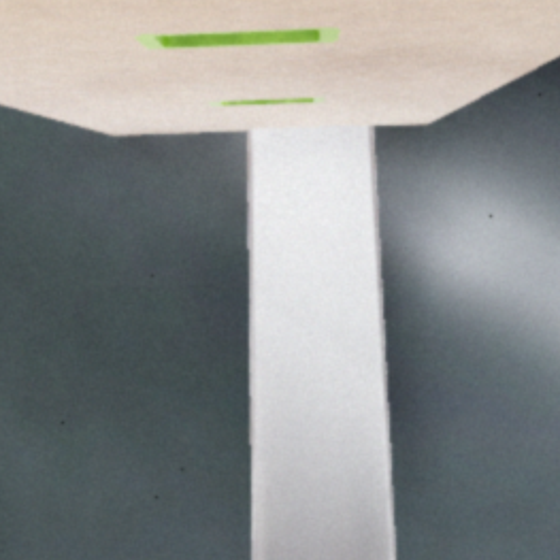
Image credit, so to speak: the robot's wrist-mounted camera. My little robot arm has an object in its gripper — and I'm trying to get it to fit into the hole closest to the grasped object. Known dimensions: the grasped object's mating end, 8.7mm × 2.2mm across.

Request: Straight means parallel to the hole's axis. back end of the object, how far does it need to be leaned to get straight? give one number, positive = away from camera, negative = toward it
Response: +3°

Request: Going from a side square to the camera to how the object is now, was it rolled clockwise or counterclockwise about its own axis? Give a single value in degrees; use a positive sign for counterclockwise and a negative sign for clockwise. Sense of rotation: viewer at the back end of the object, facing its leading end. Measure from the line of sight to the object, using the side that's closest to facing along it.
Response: 2

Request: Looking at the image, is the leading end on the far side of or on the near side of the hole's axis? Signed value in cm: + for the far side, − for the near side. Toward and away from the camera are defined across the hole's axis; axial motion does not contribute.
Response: 0.37
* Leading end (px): (310, 128)
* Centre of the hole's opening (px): (239, 39)
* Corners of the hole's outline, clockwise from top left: (152, 36), (320, 29), (319, 41), (164, 47)
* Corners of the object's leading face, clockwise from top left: (246, 128), (374, 124), (372, 128), (250, 132)
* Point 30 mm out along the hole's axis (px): (254, 531)
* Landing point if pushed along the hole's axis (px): (307, 48)
